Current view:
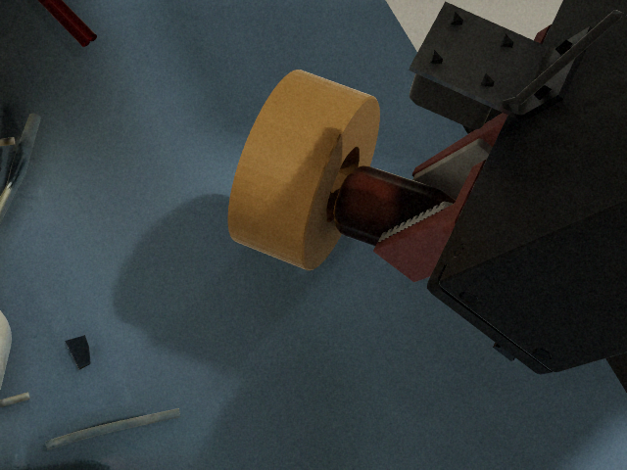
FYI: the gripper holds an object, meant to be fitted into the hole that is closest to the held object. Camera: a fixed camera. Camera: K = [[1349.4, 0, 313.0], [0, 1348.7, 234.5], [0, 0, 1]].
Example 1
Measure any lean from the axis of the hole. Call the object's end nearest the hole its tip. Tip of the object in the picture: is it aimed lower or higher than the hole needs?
lower
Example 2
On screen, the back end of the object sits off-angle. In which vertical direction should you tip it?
Down
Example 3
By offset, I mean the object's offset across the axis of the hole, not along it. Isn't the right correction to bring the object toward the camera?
Yes
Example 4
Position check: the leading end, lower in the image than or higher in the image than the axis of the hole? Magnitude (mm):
4 mm lower
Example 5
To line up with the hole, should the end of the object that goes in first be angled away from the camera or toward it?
toward
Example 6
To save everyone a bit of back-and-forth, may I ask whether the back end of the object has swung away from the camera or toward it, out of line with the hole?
Toward
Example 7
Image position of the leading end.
[343, 196]
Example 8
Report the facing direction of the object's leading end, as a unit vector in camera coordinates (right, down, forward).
[-0.90, -0.31, 0.30]
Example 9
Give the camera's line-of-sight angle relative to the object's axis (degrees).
74
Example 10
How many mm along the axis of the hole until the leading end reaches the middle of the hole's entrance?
1 mm
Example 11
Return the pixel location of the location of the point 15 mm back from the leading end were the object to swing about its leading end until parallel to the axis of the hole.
[382, 211]
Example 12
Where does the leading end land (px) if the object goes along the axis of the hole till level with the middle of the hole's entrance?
[341, 195]
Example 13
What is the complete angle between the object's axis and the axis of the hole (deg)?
4
